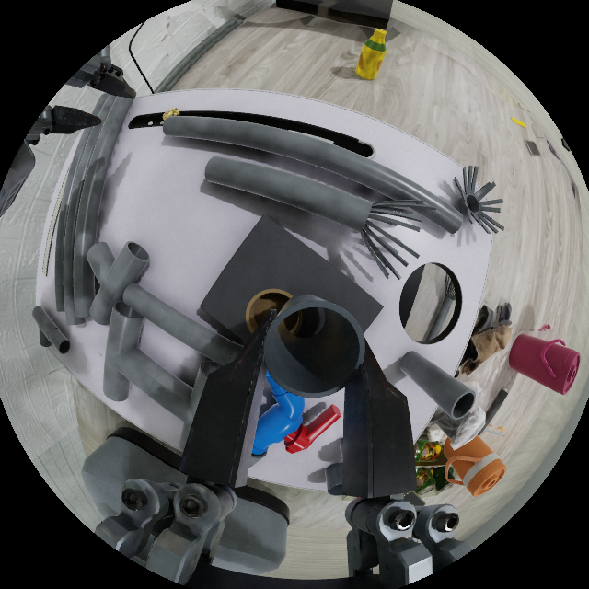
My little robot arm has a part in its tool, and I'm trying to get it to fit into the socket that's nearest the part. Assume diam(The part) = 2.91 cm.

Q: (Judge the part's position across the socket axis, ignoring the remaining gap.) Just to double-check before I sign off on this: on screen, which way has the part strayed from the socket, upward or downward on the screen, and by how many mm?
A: Upward, 1.4 mm
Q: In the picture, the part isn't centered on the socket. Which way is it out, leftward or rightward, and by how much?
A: Rightward, 19.8 mm
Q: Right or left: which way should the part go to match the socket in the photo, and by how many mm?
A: Left, 19.8 mm
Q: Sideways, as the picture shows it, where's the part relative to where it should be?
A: Too far right
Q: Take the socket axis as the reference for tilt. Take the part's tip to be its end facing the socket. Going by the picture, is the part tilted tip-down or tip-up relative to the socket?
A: tip-down
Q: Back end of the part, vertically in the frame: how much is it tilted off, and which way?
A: 3.4°, up
